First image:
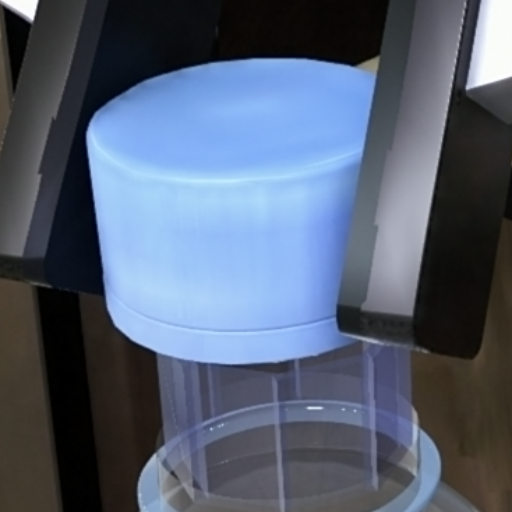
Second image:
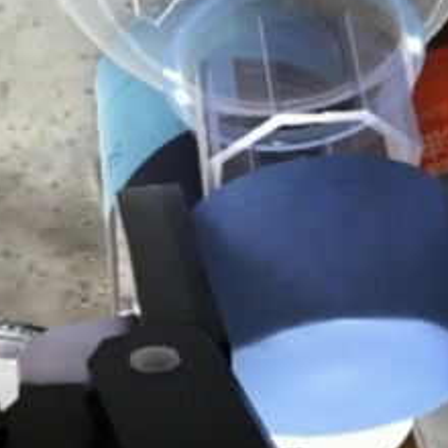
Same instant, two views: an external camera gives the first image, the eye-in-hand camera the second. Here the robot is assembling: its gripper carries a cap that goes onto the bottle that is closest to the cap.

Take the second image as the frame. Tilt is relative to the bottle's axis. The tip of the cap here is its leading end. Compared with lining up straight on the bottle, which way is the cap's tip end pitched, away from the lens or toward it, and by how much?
Toward the lens, 5°

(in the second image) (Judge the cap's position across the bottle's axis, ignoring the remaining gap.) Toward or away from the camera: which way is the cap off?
Away from the camera

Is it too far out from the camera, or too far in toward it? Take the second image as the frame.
Too far out from the camera, 2 mm.

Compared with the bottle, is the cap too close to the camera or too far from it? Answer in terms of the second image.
Too far

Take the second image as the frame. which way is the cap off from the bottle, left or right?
left

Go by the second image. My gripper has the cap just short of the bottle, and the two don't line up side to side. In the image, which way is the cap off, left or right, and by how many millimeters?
Left, 1 mm

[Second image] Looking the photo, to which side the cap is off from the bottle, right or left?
Left
